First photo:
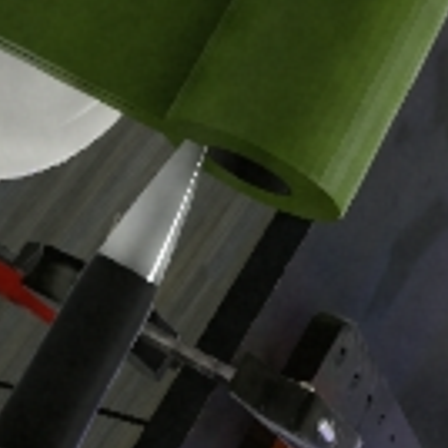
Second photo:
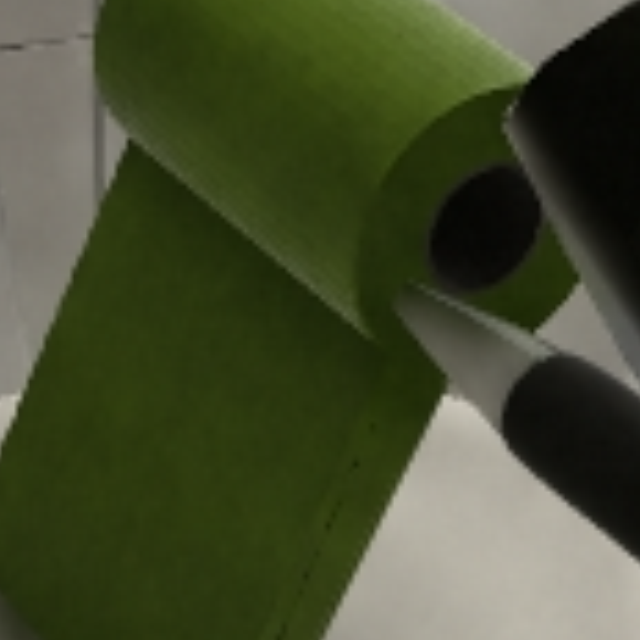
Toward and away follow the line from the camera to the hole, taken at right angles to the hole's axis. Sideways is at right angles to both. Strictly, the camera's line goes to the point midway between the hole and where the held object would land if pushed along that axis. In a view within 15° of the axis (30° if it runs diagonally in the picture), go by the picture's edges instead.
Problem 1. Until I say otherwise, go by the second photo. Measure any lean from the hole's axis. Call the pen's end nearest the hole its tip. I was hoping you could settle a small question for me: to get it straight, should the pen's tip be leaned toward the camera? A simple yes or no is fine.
No
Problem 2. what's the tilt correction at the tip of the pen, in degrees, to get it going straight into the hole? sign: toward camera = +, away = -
-4°
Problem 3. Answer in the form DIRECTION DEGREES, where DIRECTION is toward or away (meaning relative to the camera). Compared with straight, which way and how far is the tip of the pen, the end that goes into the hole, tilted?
toward 4
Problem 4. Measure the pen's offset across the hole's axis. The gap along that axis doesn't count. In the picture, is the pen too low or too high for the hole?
It's too low in the picture.
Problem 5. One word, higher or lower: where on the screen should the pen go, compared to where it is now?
higher
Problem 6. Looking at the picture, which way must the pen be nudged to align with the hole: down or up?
Up
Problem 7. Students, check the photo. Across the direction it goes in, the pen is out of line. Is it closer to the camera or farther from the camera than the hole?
Closer
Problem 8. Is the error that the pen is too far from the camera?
No
